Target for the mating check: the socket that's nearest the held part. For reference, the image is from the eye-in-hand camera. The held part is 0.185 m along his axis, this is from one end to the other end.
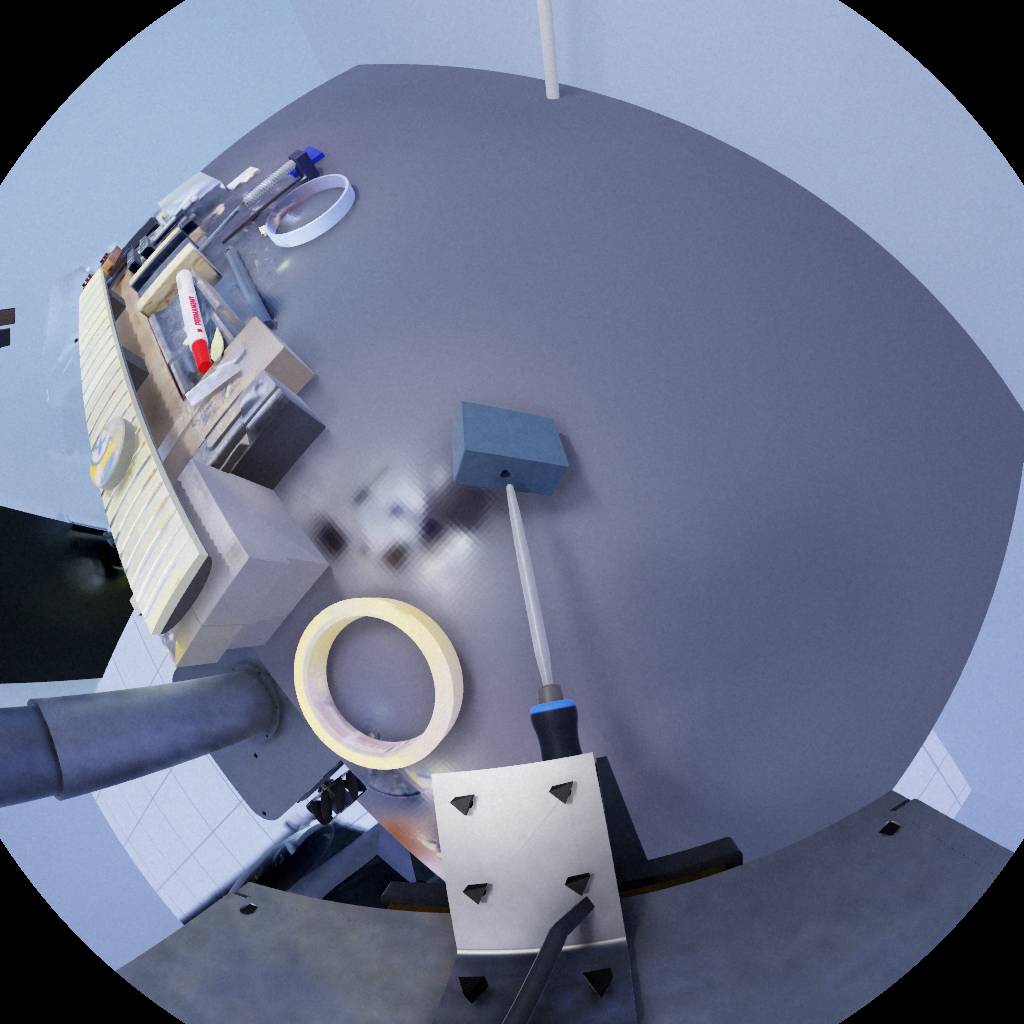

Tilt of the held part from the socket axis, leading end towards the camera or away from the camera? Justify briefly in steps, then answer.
Leading end at (509, 486)
50 mm back along its center line: (528, 584)
If it were straight, that would be at (524, 575)
The difference has a component of 11.9 px away from the camera
At about 1.23 px/mm, that's 11.9 / 1.23 = 9.7 mm
Its tail end leans asin(9.7 / 50) = 11° that way, so its leading end points towards the camera
So: towards

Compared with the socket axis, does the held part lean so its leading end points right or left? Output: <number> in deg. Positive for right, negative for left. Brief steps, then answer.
Leading end at (509, 486)
50 mm back along its center line: (528, 584)
If it were straight, that would be at (524, 575)
The difference has a component of 2.3 px right
At about 2.43 px/mm, that's 2.3 / 2.43 = 0.9 mm
Its tail end leans asin(0.9 / 50) = 1° that way, so its leading end points left
So: -1
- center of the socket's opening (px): (506, 474)
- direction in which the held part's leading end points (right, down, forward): [-0.17, -0.86, 0.48]
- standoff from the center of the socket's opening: 8.8 mm
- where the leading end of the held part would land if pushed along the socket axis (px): (506, 473)
